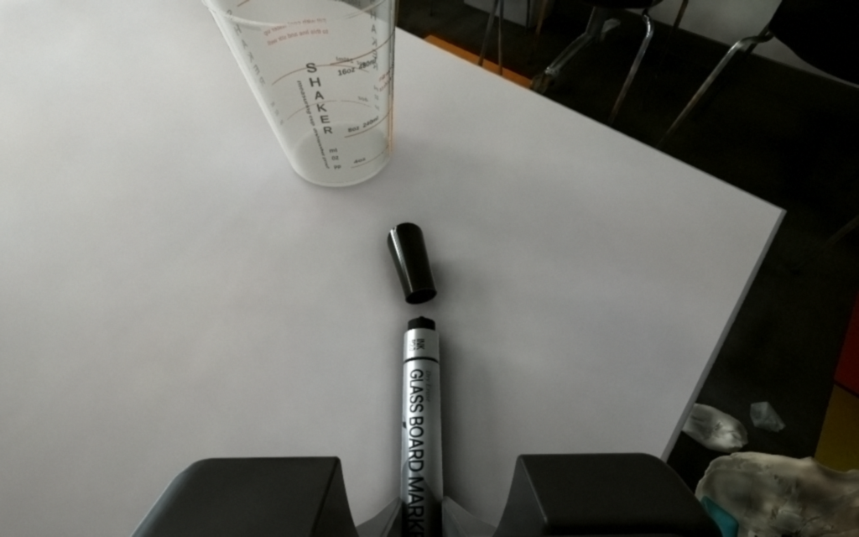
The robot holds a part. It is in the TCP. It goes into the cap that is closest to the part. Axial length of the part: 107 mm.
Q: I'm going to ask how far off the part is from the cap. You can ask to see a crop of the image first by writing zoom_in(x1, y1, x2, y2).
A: zoom_in(370, 270, 520, 420)
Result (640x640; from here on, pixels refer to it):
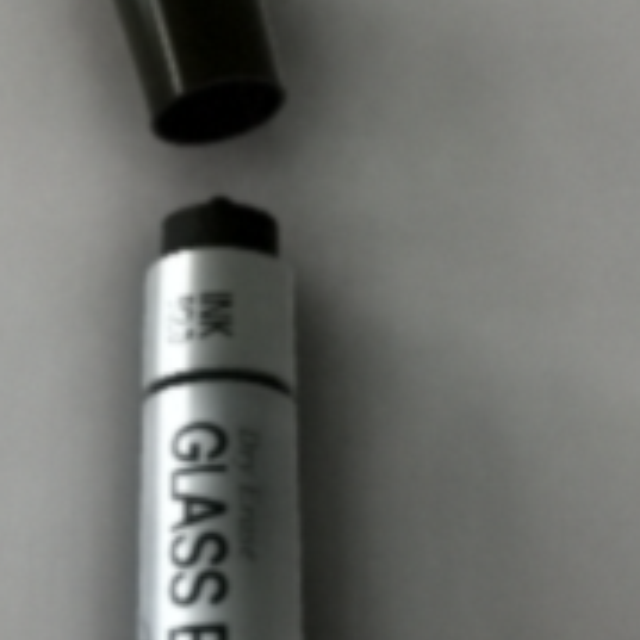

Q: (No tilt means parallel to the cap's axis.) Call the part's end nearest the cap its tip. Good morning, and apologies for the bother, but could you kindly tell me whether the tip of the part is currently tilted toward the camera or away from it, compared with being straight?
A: Away

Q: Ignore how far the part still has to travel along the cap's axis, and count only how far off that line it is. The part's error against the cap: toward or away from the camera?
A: Away

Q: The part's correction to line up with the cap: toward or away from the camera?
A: Toward

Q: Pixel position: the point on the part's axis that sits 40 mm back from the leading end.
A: (220, 561)

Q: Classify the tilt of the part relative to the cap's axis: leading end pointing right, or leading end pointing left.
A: Right

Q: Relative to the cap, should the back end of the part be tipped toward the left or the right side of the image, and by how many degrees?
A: Toward the right side, 13.4 degrees

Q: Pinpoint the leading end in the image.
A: (219, 196)

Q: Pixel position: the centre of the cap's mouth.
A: (219, 112)

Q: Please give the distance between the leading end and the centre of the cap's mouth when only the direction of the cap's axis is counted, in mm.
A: 9.2 mm

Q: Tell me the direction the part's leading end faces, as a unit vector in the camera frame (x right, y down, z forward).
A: [-0.01, -0.84, 0.54]

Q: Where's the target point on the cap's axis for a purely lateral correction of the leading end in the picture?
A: (238, 183)

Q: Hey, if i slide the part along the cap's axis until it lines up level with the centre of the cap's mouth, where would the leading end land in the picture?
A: (200, 126)
